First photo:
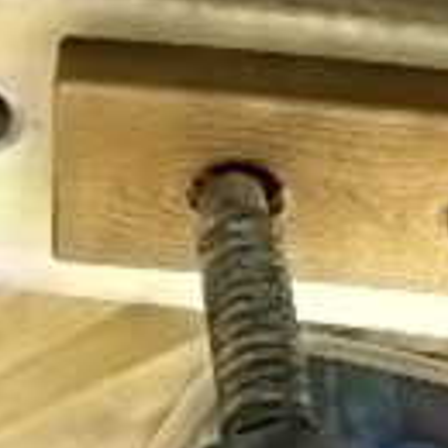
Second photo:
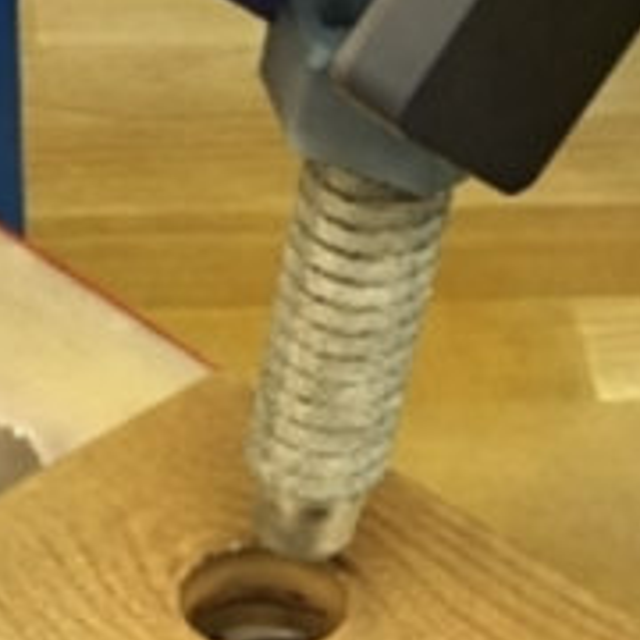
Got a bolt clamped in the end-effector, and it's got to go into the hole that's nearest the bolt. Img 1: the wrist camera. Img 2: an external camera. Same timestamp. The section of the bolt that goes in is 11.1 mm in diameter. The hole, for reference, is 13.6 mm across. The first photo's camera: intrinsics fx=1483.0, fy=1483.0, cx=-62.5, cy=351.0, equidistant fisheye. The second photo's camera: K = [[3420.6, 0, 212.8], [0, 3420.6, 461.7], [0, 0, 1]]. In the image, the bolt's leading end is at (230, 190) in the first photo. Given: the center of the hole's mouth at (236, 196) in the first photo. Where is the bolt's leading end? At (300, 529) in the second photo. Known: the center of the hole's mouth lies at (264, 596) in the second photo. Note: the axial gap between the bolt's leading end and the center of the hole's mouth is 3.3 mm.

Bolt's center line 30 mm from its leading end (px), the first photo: (260, 381)
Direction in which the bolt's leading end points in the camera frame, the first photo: [0.00, -0.82, 0.57]
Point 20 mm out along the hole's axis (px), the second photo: (269, 395)
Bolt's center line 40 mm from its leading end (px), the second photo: (386, 129)
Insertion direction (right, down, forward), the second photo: [-0.01, 0.79, 0.61]
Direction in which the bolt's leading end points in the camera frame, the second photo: [-0.14, 0.74, 0.66]
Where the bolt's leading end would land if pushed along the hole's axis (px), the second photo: (299, 561)
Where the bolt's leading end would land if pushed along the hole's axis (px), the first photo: (231, 171)
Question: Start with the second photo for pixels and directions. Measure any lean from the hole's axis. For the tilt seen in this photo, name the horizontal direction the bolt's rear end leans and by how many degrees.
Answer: Right, 8°
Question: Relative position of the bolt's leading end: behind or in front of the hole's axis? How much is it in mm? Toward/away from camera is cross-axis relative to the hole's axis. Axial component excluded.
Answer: Behind, 5 mm
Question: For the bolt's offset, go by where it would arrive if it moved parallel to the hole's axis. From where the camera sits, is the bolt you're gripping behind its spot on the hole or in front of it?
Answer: Behind
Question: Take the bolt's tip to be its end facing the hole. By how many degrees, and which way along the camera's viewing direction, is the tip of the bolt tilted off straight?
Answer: 4° away from the camera
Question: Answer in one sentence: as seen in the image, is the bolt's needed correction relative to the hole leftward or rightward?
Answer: Its needed correction is leftward.
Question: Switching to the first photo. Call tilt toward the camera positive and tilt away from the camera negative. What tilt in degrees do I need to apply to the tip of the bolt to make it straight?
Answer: +2°
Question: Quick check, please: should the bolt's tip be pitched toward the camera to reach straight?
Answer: Yes
